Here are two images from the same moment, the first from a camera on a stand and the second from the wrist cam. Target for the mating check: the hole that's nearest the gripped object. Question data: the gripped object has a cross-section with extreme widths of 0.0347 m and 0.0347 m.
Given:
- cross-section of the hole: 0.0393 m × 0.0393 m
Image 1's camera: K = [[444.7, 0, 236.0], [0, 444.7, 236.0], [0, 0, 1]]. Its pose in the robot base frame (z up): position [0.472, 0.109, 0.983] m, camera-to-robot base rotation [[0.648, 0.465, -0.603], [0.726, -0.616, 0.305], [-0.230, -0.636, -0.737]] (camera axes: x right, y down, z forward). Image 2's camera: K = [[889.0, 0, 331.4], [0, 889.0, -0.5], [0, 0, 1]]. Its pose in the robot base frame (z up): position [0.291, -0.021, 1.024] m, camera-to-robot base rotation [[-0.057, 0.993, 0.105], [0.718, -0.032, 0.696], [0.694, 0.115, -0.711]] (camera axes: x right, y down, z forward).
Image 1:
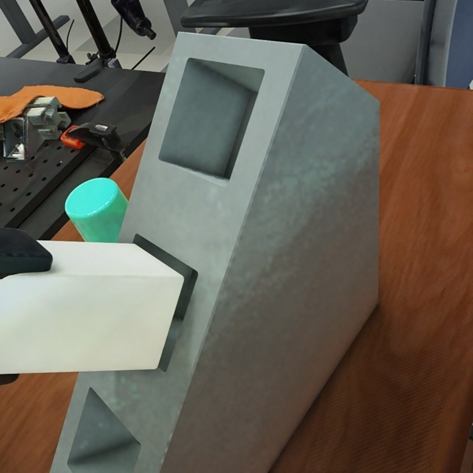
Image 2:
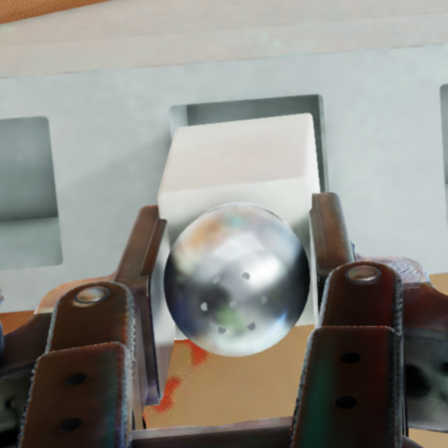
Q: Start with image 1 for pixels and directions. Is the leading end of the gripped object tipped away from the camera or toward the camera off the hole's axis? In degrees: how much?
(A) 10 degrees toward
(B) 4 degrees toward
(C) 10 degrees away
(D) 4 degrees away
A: B
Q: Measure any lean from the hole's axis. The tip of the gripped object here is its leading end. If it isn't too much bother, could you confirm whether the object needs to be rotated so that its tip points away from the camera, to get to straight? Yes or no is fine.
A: Yes
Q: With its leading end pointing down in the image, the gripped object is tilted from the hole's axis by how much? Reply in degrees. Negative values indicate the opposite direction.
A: 2
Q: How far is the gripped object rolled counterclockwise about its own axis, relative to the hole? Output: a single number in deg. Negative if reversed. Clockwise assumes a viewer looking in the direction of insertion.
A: 2
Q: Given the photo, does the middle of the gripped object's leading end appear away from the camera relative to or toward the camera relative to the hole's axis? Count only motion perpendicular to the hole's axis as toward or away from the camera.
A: toward
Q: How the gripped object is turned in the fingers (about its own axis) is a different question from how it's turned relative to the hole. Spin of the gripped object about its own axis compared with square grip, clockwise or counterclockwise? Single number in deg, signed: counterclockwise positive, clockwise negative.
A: 2
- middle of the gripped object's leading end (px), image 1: (145, 303)
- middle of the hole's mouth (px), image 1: (149, 299)
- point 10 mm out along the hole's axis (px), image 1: (127, 300)
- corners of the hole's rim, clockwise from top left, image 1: (135, 232), (199, 272), (165, 373), (109, 321)
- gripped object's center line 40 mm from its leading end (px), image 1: (34, 302)
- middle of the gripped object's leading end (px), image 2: (250, 187)
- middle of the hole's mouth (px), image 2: (251, 174)
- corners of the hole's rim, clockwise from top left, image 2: (168, 105), (322, 93), (332, 241), (181, 254)
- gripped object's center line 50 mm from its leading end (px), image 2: (241, 248)
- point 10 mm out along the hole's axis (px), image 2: (250, 186)
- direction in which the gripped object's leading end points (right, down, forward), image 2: [-0.06, -0.03, 1.00]
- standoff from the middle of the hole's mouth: 3 mm
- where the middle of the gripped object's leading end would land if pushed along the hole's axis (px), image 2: (251, 183)
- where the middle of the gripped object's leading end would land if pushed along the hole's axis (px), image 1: (153, 302)
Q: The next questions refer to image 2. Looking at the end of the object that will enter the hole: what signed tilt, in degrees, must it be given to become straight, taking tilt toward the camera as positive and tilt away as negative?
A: 4°
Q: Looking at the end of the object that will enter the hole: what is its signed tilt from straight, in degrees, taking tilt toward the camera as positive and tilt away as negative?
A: -4°
